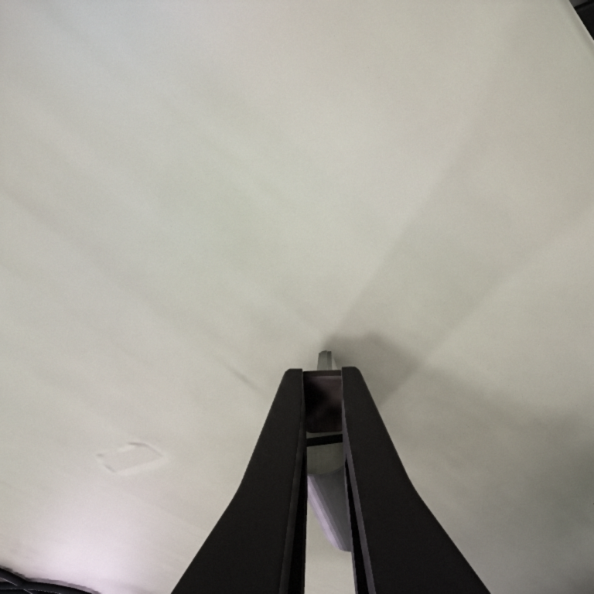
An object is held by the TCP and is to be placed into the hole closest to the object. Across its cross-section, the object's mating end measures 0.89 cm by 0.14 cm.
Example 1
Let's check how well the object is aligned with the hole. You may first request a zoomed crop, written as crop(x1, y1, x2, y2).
crop(230, 340, 380, 490)
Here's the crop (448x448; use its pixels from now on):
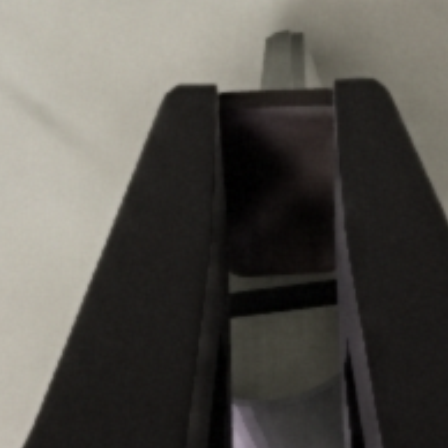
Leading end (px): (284, 267)
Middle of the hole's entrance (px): (274, 299)
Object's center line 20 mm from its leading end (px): (271, 100)
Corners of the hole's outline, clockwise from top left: (212, 295), (338, 278), (338, 304), (210, 320)
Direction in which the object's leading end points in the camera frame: [0.08, 0.71, 0.70]
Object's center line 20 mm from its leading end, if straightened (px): (209, 82)
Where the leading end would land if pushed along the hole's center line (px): (296, 298)

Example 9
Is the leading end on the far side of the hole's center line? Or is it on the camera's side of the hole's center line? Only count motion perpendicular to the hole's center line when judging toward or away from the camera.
Camera's side

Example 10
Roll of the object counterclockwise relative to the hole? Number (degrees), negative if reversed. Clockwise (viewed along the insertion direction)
1

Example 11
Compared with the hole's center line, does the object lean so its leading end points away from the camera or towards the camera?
Away

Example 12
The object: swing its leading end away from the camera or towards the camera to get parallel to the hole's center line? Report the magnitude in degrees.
Towards, 9°

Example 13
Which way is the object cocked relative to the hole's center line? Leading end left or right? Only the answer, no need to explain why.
Left
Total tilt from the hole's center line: 13°
